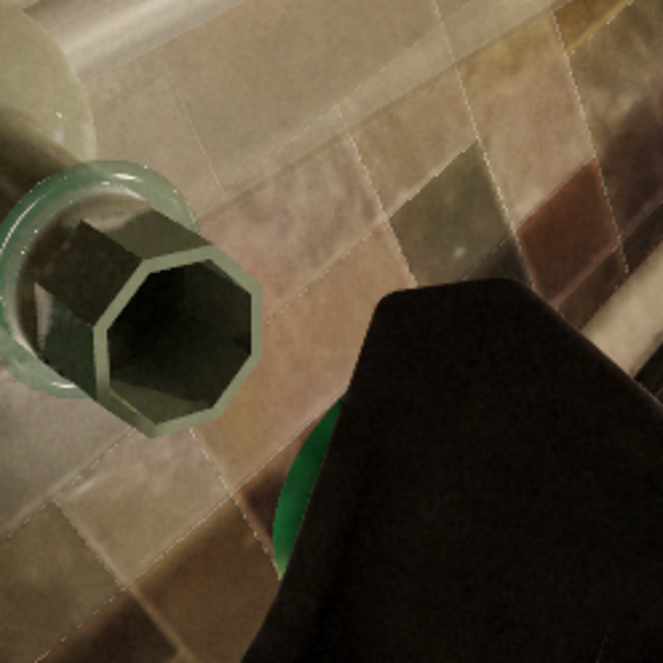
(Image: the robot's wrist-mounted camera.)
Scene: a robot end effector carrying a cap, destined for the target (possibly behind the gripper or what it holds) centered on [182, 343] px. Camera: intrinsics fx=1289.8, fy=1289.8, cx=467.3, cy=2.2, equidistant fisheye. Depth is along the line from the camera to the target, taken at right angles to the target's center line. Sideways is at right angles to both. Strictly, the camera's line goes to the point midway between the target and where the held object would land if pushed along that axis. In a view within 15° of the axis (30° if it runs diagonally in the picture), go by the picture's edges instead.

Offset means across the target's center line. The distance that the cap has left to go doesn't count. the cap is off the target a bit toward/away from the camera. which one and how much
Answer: away, 6.3 mm
